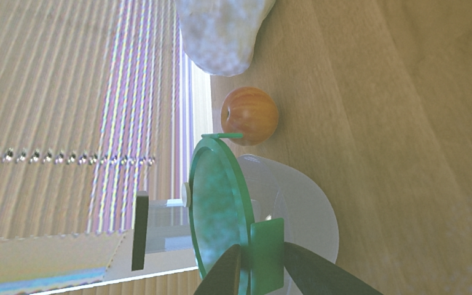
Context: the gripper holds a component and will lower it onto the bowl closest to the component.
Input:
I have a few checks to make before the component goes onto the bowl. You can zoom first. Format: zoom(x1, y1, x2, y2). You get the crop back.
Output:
zoom(100, 35, 360, 295)
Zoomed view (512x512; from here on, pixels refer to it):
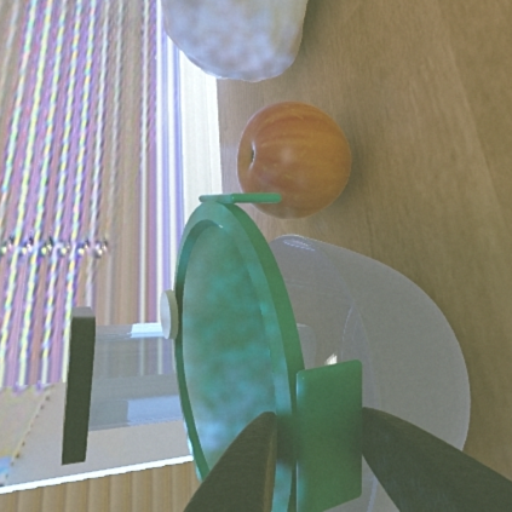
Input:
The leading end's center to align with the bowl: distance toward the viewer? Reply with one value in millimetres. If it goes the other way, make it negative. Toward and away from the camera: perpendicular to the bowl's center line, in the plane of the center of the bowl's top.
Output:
0.6
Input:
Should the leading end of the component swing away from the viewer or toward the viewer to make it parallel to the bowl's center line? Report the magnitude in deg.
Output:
0 degrees
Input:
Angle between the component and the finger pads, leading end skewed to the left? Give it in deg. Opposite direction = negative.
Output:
-66
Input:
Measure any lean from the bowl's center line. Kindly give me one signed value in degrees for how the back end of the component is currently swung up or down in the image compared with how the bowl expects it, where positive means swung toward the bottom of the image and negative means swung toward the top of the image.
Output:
+6°
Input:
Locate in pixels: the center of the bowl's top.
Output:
[282, 383]
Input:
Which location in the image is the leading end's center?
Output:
[261, 353]
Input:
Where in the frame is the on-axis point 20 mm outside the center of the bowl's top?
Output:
[242, 387]
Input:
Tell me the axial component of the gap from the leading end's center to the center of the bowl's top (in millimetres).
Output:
9.2
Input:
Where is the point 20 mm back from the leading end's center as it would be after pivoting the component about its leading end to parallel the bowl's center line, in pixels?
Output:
[220, 356]
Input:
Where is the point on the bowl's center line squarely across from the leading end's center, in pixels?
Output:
[264, 385]
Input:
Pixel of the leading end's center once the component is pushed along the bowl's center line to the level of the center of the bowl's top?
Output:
[279, 352]
